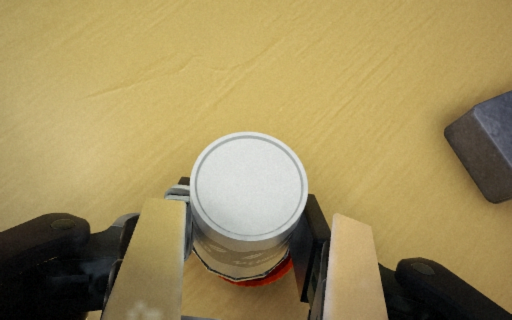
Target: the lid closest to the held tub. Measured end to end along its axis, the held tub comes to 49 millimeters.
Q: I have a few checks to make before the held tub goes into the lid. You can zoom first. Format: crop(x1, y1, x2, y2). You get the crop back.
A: crop(180, 70, 430, 320)
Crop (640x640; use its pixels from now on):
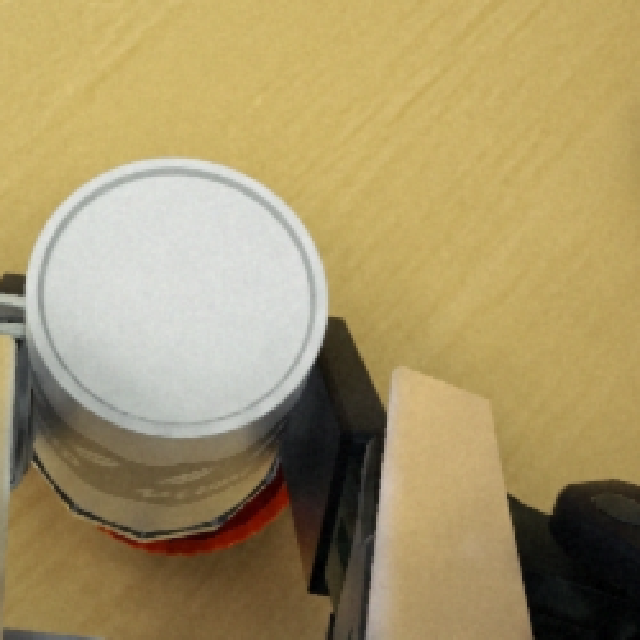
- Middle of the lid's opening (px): [181, 407]
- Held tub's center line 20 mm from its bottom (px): [164, 363]
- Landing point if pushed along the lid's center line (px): [155, 414]
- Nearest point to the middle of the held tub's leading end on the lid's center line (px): [185, 393]
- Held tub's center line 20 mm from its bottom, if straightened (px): [159, 379]

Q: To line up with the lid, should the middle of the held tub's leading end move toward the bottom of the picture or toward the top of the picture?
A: Up

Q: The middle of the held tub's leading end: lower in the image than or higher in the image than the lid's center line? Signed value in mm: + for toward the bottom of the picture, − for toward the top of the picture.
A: 1.4

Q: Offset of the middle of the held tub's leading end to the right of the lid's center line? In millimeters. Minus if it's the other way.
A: -4.8

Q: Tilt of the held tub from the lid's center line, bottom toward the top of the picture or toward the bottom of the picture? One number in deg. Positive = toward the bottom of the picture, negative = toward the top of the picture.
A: 7

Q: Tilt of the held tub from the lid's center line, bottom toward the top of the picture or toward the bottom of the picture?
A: Down
